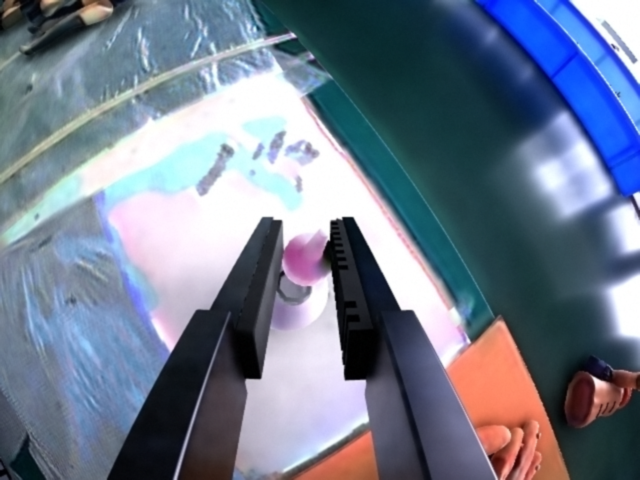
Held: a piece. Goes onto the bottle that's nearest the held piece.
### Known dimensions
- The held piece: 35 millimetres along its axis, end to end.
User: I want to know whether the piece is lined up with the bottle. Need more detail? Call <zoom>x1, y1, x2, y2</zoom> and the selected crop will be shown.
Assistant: <zoom>240, 190, 380, 330</zoom>
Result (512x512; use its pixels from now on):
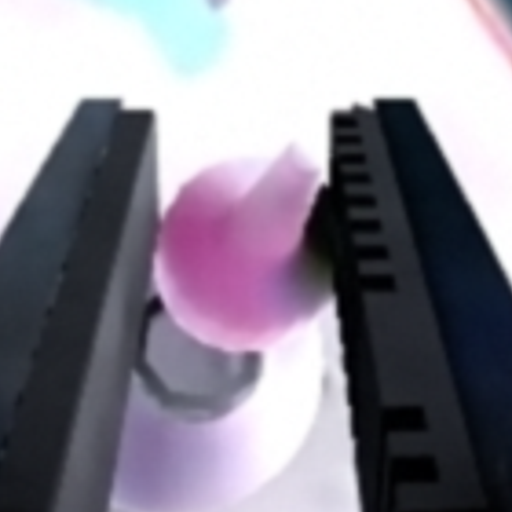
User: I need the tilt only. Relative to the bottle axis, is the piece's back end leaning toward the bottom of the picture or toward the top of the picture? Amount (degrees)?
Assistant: 0.9° up
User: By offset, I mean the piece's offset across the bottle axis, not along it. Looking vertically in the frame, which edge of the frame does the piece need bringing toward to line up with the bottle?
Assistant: The bottom edge
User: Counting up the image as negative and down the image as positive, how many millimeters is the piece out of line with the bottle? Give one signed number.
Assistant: -7.4 mm
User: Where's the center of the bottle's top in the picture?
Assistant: [195, 345]
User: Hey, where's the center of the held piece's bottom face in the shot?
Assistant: [240, 265]
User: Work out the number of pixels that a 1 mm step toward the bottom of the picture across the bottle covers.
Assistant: 10.6
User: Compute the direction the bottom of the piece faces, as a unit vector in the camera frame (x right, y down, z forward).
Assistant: [-0.16, 0.28, 0.95]
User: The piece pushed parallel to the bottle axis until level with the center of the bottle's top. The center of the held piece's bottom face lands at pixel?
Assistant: [238, 269]
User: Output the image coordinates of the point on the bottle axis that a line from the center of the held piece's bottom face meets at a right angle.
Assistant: [197, 342]
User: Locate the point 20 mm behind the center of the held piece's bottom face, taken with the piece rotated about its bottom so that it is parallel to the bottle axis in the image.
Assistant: [272, 214]
